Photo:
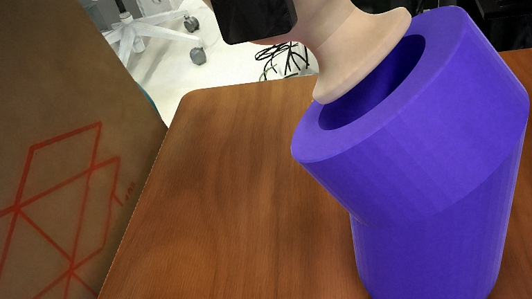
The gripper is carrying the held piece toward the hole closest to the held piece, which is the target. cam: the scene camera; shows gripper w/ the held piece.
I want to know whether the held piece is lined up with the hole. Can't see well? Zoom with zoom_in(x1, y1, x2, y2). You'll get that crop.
zoom_in(270, 0, 480, 210)
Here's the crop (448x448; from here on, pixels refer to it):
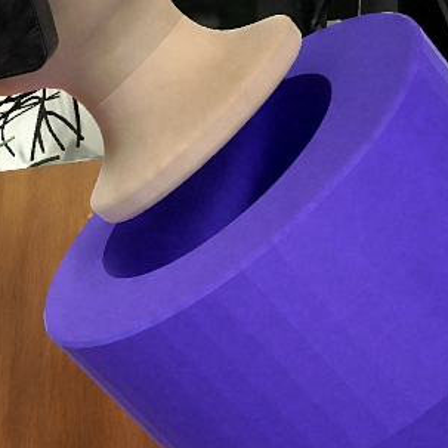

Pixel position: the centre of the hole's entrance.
(209,174)

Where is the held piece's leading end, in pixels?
(201,131)

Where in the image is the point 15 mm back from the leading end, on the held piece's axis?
(135,64)

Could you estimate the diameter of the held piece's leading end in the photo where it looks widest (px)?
272

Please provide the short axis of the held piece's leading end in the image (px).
48

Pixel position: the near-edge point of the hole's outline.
(242,214)

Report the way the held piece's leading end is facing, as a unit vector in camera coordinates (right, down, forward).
[0.72, 0.67, 0.16]

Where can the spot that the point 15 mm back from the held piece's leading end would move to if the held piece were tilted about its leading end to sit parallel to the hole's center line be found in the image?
(140,61)

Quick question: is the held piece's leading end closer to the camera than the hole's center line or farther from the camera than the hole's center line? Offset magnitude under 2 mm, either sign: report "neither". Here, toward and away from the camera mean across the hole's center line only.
farther

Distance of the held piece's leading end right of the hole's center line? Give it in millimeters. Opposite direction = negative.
3.4

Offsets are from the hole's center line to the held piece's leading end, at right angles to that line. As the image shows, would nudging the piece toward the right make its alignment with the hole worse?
Yes

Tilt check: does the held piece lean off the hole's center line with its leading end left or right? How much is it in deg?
3° right

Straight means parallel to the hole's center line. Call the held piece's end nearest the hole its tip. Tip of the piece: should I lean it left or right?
Left.

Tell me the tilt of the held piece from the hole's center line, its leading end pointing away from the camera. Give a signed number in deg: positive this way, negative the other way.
-6

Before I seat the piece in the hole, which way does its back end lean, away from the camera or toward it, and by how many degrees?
Away from the camera, by 6 degrees.
